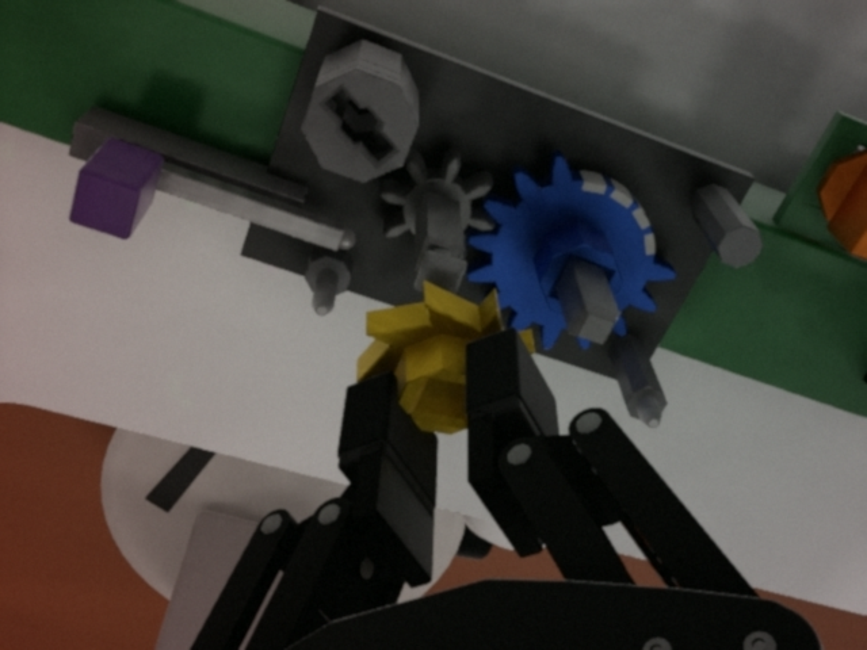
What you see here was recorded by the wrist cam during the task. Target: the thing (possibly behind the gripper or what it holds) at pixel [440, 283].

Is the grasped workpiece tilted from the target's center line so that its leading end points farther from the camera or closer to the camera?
closer

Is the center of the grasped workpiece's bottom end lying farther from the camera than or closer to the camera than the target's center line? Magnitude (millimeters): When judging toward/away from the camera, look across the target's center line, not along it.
farther, 4.7 mm

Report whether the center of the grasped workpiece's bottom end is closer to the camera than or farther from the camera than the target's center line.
farther
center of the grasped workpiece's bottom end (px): [443, 343]
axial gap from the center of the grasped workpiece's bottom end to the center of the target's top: 14.5 mm
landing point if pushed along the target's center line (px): [441, 305]
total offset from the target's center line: 4.7 mm
